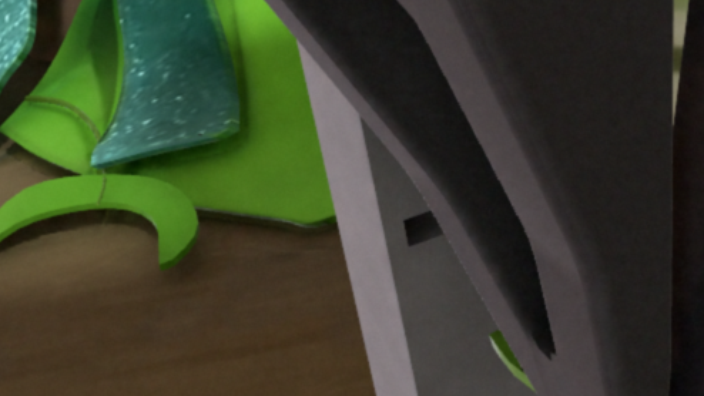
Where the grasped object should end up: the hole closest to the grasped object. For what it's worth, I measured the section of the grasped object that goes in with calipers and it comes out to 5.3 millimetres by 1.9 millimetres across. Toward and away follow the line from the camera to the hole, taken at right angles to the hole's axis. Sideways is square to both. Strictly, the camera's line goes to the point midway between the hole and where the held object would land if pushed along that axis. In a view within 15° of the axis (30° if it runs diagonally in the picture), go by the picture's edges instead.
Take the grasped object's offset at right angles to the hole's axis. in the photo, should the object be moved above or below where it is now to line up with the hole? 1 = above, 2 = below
1

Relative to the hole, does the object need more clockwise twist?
Yes.

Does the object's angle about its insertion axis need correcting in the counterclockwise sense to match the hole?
No.

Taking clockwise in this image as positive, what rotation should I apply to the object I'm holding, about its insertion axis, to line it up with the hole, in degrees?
+6°

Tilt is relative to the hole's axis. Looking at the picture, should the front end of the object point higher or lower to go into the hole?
higher

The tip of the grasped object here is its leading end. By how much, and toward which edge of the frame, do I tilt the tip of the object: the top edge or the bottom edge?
7° toward the top edge

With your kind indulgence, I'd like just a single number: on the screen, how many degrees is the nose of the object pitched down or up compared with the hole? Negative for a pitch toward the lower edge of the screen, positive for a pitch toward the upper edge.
-7°
